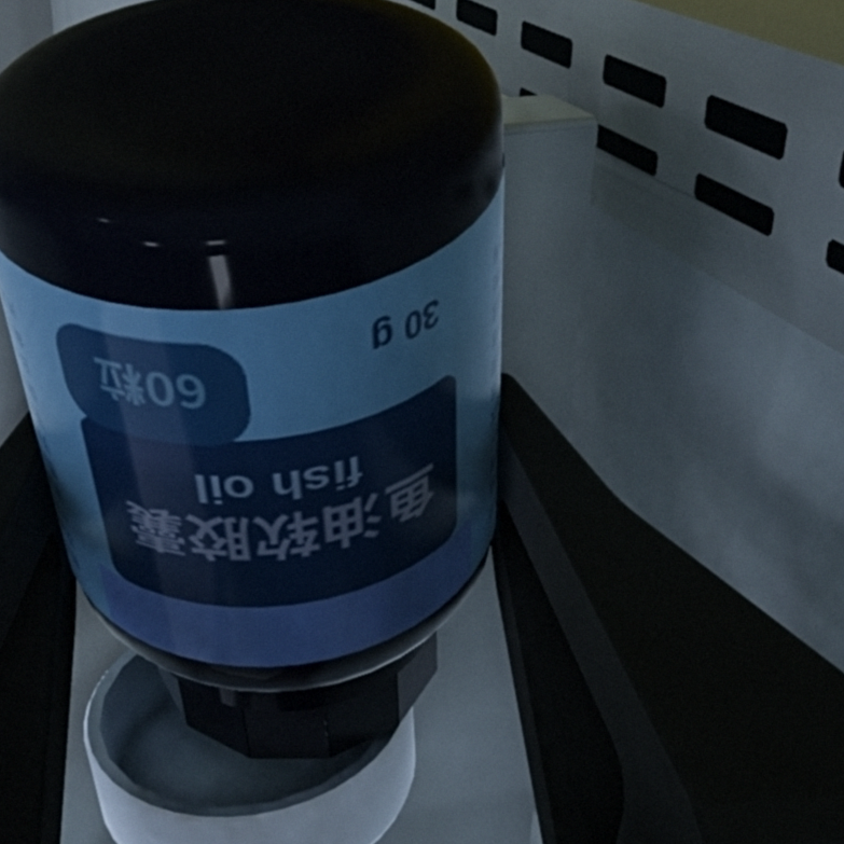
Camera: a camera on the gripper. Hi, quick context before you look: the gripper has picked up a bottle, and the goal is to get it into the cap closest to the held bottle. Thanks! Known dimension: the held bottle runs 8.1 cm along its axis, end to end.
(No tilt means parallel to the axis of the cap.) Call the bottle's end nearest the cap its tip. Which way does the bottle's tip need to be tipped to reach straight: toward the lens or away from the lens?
Toward the lens, by 11°.

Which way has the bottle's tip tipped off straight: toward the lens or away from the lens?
Away from the lens, by 11°.

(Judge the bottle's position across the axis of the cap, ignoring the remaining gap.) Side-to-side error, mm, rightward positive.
7.7 mm

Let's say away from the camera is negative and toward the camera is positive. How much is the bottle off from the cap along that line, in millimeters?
-3.5 mm
